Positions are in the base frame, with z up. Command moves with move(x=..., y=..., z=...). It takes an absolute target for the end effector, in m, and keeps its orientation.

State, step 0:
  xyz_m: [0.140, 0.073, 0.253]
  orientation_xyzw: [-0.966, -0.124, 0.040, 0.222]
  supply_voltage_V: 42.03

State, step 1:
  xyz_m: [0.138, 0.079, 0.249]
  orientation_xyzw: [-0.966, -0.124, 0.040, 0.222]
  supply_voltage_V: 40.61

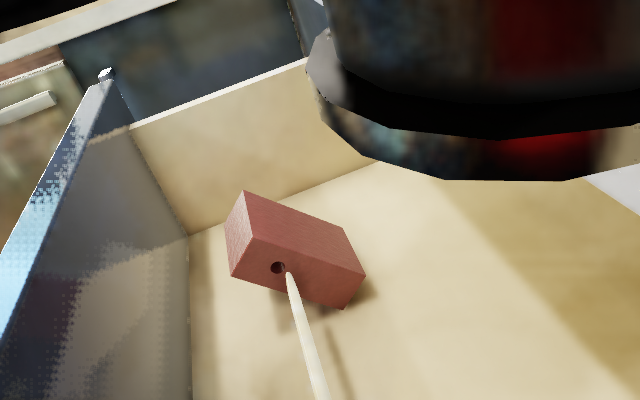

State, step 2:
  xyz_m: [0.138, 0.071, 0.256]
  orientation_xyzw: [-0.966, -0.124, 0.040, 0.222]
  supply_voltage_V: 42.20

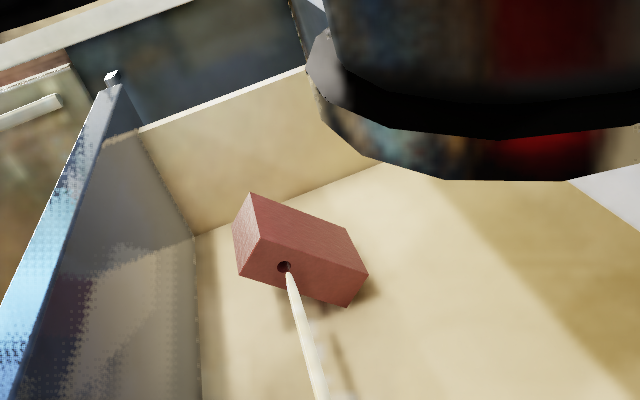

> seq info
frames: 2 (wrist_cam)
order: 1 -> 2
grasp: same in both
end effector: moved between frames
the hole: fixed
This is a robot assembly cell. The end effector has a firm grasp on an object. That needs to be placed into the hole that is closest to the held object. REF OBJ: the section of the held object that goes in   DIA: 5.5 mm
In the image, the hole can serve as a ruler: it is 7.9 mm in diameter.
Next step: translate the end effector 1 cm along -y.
move(x=0.138, y=0.061, z=0.256)
